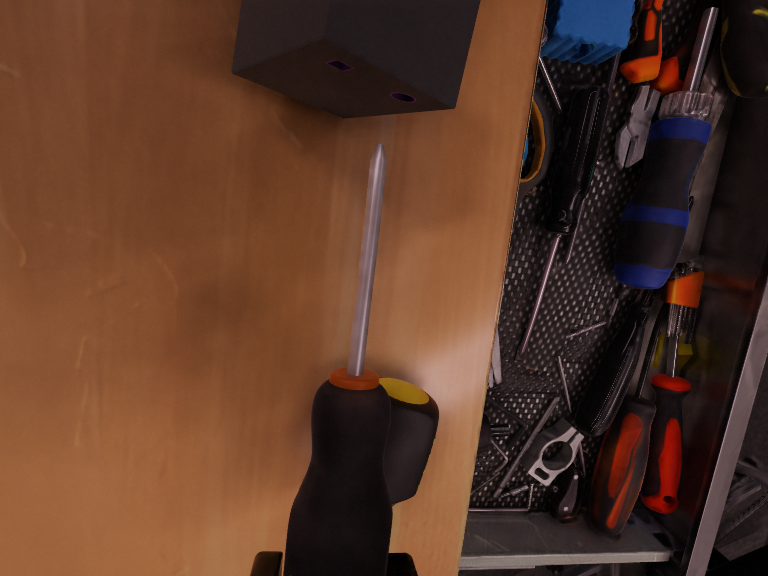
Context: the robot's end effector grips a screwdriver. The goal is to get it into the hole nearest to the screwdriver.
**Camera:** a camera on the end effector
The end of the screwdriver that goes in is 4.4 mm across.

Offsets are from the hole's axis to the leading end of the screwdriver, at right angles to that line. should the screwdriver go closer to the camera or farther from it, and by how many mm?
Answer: farther from the camera, 5.1 mm
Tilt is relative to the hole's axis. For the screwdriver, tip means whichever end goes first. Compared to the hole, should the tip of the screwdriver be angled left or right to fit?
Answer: Right.
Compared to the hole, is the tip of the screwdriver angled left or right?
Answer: Left.
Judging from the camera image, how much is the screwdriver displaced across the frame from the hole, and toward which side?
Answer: 3.4 mm toward the left
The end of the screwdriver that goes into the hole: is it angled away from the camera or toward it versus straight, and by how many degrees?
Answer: Away from the camera, 7°
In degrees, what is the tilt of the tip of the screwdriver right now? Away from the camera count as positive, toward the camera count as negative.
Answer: +7°
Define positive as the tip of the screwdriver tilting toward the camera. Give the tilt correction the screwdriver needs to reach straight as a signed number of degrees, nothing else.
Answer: 7
